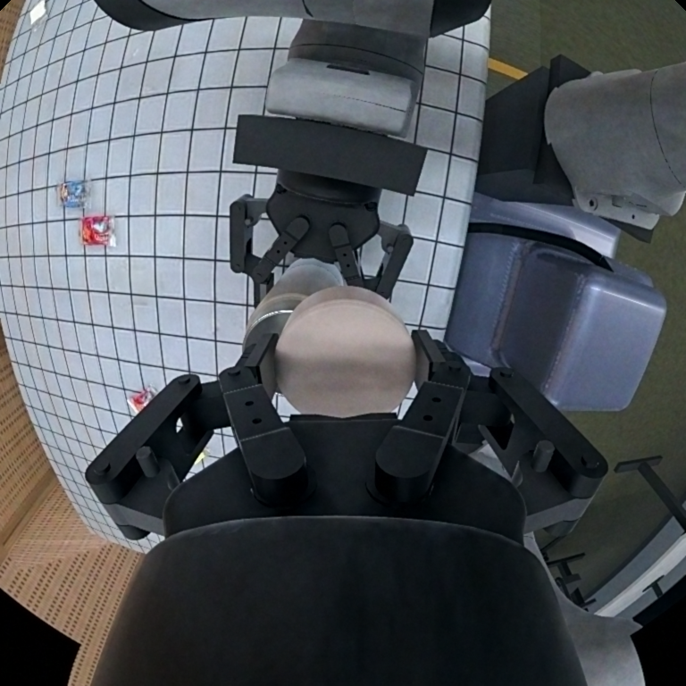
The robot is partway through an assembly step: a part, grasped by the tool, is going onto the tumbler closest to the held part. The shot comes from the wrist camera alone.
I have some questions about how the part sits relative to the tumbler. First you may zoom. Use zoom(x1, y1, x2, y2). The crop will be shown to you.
zoom(210, 210, 590, 590)
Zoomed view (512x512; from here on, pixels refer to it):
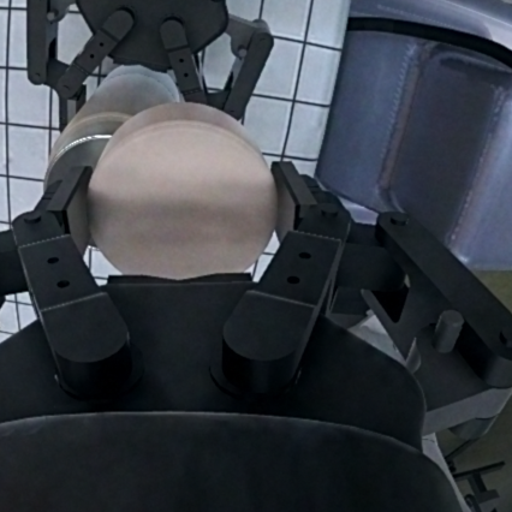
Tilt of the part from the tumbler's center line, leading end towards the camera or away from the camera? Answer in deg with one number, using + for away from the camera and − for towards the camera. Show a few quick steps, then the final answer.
If it were straight, the part would be seen about 25° from end-on
It's seen about 24° from end-on
Its rear end leans 25 - 24 = 1° towards the camera, so its leading end points away from the camera
Final answer: +1
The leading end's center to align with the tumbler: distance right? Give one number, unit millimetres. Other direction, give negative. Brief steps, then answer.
Leading end at (182, 184), tumbler at (106, 198)
Gap along the axis ≈ 16.0 mm
Pushed straight on, it lands at (181, 168)
Its miss has a component of 69.2 px right
Scale that way ≈ 2.41 px/mm
Offset = 69.2 / 2.41 = 28.7 mm
Final answer: -28.7
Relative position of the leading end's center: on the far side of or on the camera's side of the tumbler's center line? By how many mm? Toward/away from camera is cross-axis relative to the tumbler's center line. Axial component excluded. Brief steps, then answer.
Leading end at (182, 184), tumbler at (106, 198)
Gap along the axis ≈ 16.0 mm
Pushed straight on, it lands at (181, 168)
Its miss has a component of 41.9 px towards the camera
Scale that way ≈ 2.19 px/mm
Offset = 41.9 / 2.19 = 19.1 mm
Final answer: camera's side, 19.1 mm
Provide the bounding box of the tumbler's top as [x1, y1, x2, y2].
[42, 134, 173, 254]
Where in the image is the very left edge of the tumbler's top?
(42, 186)
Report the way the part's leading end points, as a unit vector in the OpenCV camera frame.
[0.00, -0.40, 0.92]
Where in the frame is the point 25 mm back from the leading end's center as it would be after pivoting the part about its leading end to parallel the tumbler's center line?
(182, 217)
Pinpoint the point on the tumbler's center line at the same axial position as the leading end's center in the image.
(100, 216)
